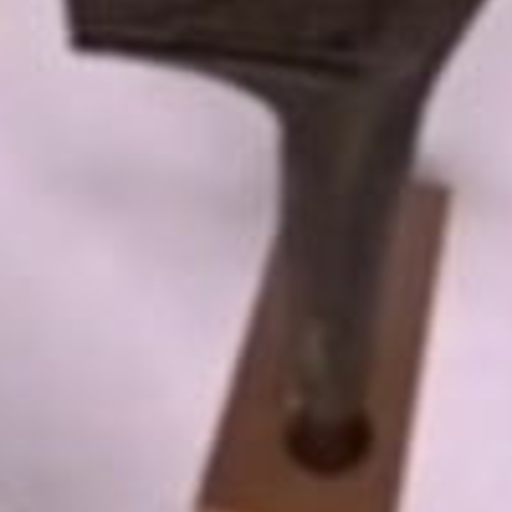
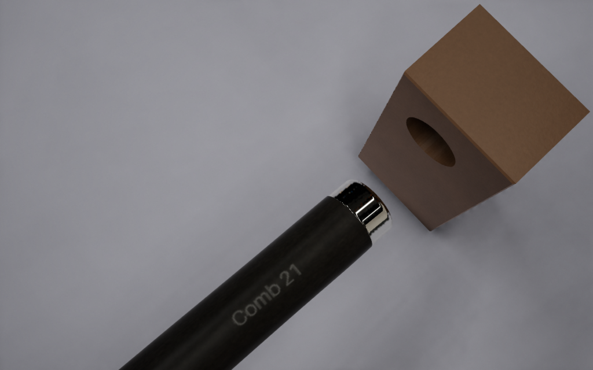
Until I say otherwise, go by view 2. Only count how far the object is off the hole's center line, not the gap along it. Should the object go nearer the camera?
No
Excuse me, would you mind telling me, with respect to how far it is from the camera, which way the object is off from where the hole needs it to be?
Too near the camera
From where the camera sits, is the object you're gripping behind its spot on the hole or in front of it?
In front
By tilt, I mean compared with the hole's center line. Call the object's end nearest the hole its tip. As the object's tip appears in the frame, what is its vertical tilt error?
Tip tilted down
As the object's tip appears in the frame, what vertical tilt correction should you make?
Tip tilted up
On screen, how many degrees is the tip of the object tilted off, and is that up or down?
2.2°, down
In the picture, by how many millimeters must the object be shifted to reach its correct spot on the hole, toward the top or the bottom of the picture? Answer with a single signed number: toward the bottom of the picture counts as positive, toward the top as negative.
-1.2 mm
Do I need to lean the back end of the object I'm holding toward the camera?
No.
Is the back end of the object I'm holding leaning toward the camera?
Yes.
